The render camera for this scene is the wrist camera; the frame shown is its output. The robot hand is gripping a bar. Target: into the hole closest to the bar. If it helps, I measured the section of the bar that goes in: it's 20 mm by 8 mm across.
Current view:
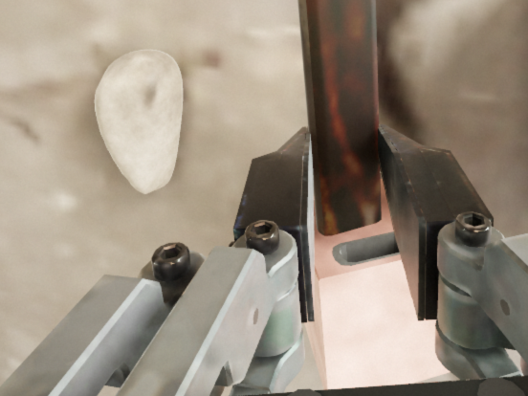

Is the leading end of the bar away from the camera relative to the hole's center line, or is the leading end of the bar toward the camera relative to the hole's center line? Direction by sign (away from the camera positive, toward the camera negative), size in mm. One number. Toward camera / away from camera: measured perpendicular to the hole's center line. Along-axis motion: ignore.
6.3

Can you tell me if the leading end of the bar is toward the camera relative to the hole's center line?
No

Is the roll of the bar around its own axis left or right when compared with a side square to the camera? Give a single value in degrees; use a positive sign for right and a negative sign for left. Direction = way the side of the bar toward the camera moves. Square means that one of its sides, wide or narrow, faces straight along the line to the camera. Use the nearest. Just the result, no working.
21

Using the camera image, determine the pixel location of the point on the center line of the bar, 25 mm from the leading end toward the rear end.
[345, 147]

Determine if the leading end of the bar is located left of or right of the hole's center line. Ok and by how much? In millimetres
Left, 7.3 mm

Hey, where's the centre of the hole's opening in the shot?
[375, 247]

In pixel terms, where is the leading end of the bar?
[349, 221]

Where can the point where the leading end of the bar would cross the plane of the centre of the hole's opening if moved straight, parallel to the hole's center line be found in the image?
[349, 234]

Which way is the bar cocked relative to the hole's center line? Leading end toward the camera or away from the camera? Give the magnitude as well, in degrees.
Away, 3°

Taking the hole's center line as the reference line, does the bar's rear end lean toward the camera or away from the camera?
Toward

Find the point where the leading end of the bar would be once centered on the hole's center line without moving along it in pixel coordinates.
[375, 233]

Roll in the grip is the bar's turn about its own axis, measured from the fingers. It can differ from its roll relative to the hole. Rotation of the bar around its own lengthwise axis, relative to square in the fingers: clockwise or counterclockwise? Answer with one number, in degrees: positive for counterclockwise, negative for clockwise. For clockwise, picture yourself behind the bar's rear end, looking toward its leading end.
19

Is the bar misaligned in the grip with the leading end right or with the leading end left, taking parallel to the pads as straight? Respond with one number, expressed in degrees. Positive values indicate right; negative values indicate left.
1

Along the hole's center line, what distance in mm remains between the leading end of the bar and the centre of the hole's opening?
4.5 mm

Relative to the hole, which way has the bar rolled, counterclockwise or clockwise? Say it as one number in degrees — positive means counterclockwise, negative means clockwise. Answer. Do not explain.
5

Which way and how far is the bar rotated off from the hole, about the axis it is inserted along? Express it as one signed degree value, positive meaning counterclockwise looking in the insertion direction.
+5°

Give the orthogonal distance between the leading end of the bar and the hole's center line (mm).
9.7 mm
